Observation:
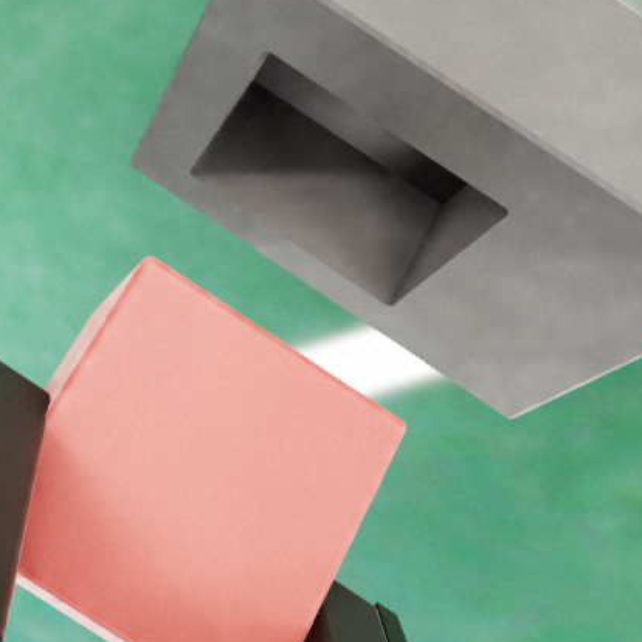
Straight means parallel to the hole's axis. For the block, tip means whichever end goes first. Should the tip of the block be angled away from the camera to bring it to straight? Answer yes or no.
yes
